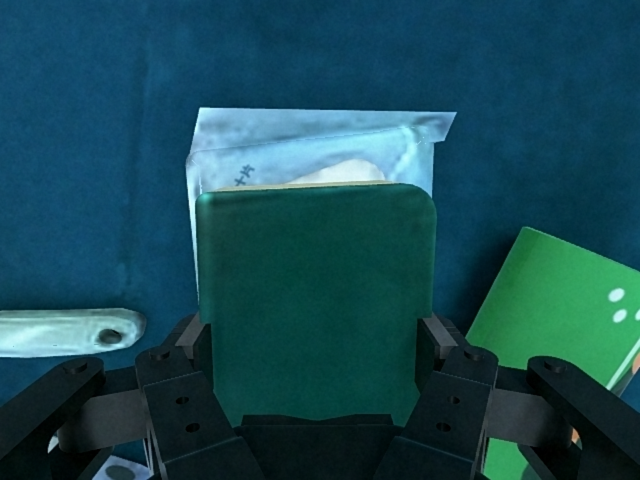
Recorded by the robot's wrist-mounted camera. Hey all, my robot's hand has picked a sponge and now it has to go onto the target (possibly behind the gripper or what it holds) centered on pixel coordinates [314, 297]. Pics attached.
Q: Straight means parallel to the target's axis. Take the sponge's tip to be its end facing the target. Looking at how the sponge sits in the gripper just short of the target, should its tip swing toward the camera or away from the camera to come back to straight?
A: Its tip should swing 2° toward the camera.

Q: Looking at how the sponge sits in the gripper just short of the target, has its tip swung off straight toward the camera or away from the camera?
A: Its tip has swung 2° away from the camera.

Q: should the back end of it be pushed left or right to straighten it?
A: left

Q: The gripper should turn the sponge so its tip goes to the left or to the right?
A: So the tip goes to the right.
